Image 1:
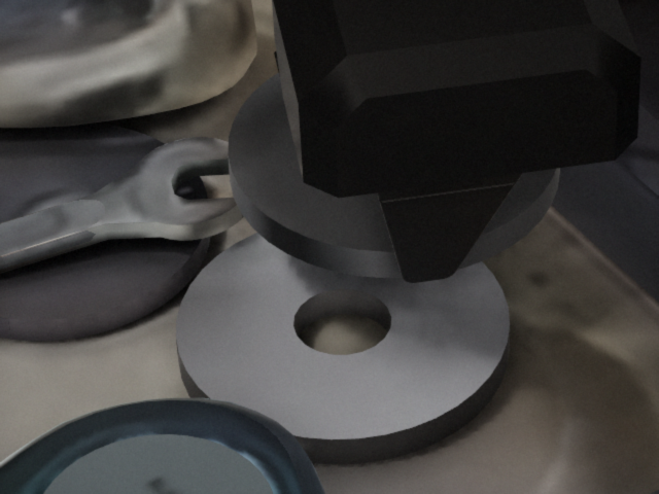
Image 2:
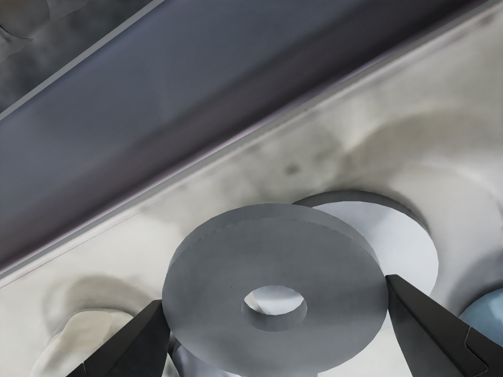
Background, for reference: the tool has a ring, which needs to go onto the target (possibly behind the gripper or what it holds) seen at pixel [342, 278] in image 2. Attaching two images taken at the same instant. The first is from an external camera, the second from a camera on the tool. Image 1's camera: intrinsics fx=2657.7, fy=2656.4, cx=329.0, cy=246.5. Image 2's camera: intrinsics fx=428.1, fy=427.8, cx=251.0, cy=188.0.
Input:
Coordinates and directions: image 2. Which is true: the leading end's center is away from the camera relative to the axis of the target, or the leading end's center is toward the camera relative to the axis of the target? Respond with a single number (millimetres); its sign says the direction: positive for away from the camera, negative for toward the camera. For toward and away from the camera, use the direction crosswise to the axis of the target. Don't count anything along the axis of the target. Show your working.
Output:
Image 2: leading end at [273, 292], target at [342, 278]
Image 1: leading end at [394, 167], target at [342, 321]
Let g be the gap along the axis, d the offset away from image 2's camera, and s the offset to the right in image 2
s ≈ -25.6 mm
In image 2 it looks 1.2 mm out along the axis: 0.7 g + 0.71 d + 0.07 s = 1.2
In image 1 it looks 13.3 mm across the axis (right is positive): -0.99 d + 0.12 s = 13.3
Solving: g = 21.0 mm, d = -16.5 mm
=> -16.5

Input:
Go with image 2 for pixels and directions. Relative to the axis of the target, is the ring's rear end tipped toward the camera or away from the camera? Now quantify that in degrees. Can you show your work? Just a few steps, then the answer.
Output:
If it were straight, the ring would be seen about 46° from end-on
It's seen about 45° from end-on
Its rear end leans 46 - 45 = 1° toward the camera, so its leading end points away from the camera
=> Toward, 1 deg

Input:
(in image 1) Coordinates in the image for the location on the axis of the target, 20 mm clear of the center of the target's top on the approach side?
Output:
[339, 253]

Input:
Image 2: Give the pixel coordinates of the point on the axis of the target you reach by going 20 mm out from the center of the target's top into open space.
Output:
[350, 317]

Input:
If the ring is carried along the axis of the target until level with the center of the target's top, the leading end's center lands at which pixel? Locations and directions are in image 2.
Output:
[273, 252]

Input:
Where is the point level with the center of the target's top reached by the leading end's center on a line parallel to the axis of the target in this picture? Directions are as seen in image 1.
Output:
[396, 238]
